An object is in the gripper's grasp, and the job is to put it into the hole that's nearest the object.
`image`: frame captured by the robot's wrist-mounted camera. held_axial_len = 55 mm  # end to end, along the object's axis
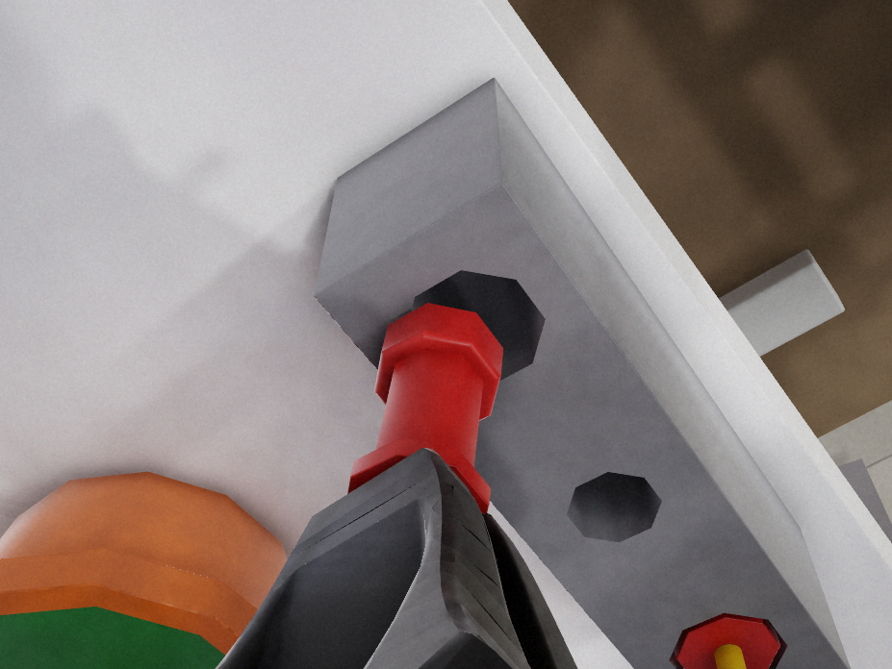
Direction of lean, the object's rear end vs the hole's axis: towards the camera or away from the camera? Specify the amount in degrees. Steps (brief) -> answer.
If it were straight, the object would be seen about 34° from end-on
It's seen about 34° from end-on
Its rear end leans 34 - 34 = 0°
=> 0 degrees

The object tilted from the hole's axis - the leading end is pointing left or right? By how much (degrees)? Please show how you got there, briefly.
Leading end at (441, 353)
20 mm back along its center line: (429, 425)
If it were straight, that would be at (440, 427)
The difference has a component of 10.9 px left
At about 6.67 px/mm, that's 10.9 / 6.67 = 1.6 mm
Its rear end leans asin(1.6 / 20) = 5° that way, so its leading end points right
=> right, 5 degrees

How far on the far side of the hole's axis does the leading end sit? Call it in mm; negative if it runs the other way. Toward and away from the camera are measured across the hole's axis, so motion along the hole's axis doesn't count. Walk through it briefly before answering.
Leading end at (441, 353), hole at (474, 330)
Gap along the axis ≈ 1.3 mm
Pushed straight in, it lands at (442, 348)
Its miss has a component of 17.6 px away from the camera
Scale that way ≈ 5.08 px/mm
Offset = 17.6 / 5.08 = 3.5 mm
=> 3.5

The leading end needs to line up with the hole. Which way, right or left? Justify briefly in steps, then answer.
Leading end at (441, 353), hole at (474, 330)
Gap along the axis ≈ 1.3 mm
Pushed straight in, it lands at (442, 348)
Its miss has a component of 32.7 px left
Scale that way ≈ 6.09 px/mm
Offset = 32.7 / 6.09 = 5.4 mm
=> right

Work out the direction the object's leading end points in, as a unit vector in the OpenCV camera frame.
[0.11, -0.55, 0.83]
